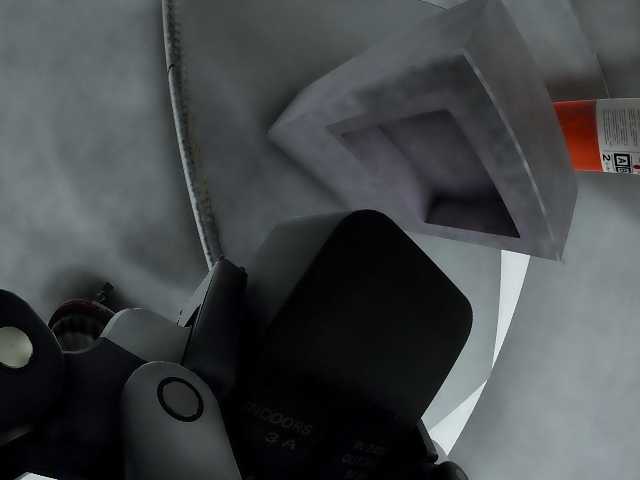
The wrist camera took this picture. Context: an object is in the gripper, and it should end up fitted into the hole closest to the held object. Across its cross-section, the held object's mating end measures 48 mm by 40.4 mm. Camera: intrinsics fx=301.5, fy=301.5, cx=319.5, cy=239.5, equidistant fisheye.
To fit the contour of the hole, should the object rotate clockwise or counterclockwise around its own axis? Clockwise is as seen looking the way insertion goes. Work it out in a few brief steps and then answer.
Across its leading end, its midline runs from (331, 209) to (424, 293)
Matched to the hole, that would run from (336, 209) to (418, 292)
So it's rolled about 7° counterclockwise
=> clockwise
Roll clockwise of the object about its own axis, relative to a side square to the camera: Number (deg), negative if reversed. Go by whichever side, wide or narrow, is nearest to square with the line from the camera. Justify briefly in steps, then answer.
Across its leading end, its midline runs from (331, 209) to (424, 293)
Square to the camera, that would run from (321, 219) to (445, 294)
So it's rolled about 34° clockwise
=> 34
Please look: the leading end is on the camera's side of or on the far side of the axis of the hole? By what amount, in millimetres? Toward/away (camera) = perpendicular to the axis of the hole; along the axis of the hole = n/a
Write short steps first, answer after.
Leading end at (383, 256), hole at (433, 183)
Gap along the axis ≈ 26.6 mm
Pushed straight in, it lands at (426, 179)
Its miss has a component of 0.7 px towards the camera
Scale that way ≈ 1.61 px/mm
Offset = 0.7 / 1.61 = 0.4 mm
=> camera's side, 0.4 mm
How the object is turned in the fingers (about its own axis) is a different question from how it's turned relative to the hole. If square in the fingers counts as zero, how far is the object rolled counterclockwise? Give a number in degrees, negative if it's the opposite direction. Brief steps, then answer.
Across its leading end, its midline runs from (331, 209) to (424, 293)
Square in the fingers, that would run from (330, 209) to (424, 294)
So it's rolled about 1° clockwise
=> -1
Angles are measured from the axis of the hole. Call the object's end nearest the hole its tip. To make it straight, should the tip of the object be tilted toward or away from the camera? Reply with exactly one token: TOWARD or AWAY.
TOWARD
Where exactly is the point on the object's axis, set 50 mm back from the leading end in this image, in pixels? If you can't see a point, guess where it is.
(278, 414)
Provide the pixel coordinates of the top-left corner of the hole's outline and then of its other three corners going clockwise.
(338, 134), (447, 108), (521, 239), (424, 223)
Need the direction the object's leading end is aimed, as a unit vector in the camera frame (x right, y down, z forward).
[0.55, -0.80, 0.22]
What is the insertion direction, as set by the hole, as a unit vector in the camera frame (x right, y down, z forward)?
[0.53, -0.84, 0.14]
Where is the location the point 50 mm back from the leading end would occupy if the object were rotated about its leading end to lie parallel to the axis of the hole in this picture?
(284, 411)
